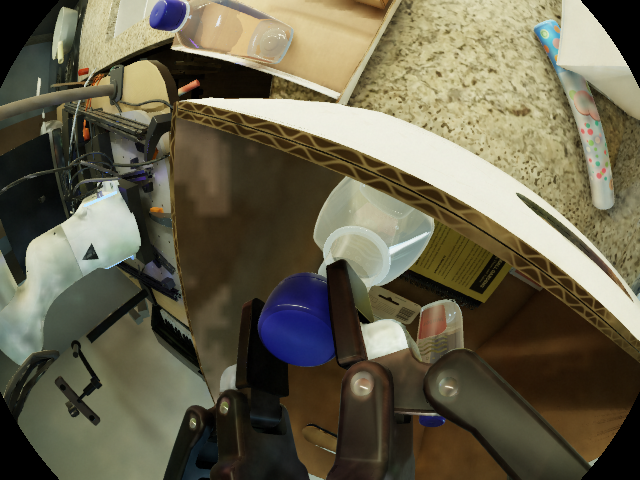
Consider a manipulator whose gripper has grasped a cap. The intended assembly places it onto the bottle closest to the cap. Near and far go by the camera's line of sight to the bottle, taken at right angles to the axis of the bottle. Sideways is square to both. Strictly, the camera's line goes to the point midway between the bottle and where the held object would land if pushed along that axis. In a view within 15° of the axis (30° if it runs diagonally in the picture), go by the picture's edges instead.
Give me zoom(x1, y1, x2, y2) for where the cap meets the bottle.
zoom(240, 200, 420, 380)
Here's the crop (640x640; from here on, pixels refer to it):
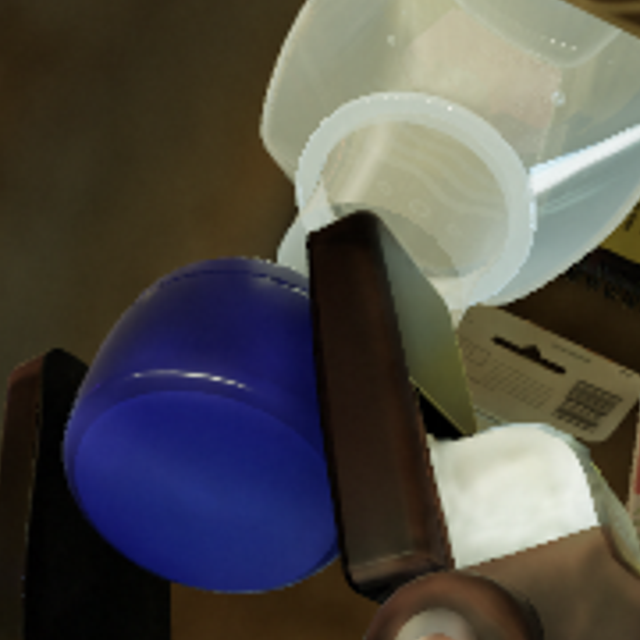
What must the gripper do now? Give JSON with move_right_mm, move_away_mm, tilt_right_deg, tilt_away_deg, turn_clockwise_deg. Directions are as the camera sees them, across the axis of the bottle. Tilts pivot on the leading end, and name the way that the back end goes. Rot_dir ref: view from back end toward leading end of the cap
{"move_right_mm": 6.7, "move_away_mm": -9.6, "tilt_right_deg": -9, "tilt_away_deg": 14, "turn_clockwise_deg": 0}
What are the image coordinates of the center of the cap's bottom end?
x=248, y=371
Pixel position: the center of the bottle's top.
x=367, y=289
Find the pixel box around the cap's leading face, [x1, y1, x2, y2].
[122, 252, 382, 471]
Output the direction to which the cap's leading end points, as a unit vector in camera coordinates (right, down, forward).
[0.15, -0.32, 0.93]
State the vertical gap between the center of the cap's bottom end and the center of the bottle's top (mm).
12.0
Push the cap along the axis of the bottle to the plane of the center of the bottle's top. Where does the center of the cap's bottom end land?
x=289, y=310
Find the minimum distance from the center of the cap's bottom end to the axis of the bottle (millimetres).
11.7
